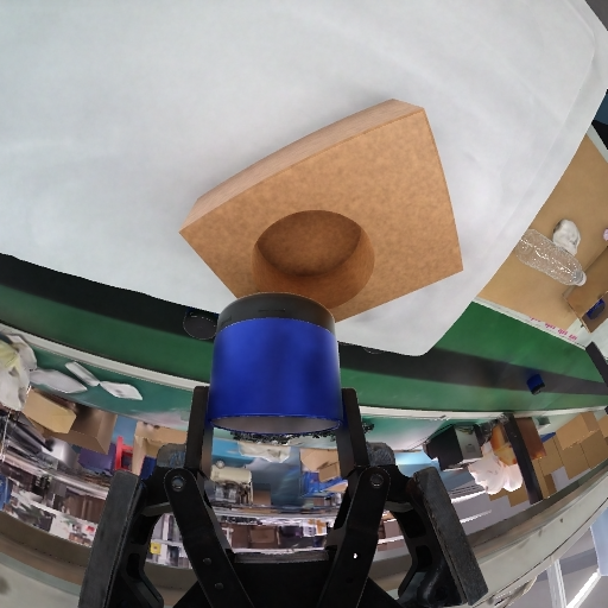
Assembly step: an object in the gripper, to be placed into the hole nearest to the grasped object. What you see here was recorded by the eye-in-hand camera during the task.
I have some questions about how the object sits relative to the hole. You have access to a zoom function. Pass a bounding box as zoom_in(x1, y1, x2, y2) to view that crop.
zoom_in(120, 150, 460, 490)
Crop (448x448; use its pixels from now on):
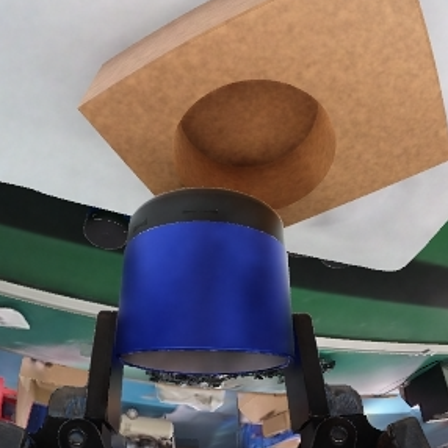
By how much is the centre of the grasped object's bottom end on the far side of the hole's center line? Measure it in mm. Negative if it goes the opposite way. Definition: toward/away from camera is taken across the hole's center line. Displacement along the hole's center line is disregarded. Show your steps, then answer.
Leading end at (206, 223), hole at (255, 154)
Gap along the axis ≈ 13.6 mm
Pushed straight in, it lands at (206, 199)
Its miss has a component of 41.5 px further from the camera
Scale that way ≈ 1.98 px/mm
Offset = 41.5 / 1.98 = 21.0 mm
Answer: 21.0
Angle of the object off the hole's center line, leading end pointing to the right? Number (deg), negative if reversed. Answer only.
2
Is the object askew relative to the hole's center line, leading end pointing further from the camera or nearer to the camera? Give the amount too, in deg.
15° nearer
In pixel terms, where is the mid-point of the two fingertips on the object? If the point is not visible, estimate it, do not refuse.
(203, 315)
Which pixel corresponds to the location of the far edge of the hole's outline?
(255, 213)
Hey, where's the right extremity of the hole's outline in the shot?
(335, 151)
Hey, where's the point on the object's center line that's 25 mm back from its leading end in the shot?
(205, 284)
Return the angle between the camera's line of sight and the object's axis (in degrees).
61
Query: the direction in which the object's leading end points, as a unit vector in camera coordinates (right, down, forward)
[-0.03, -0.85, 0.53]
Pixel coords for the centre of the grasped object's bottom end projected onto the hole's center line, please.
(258, 177)
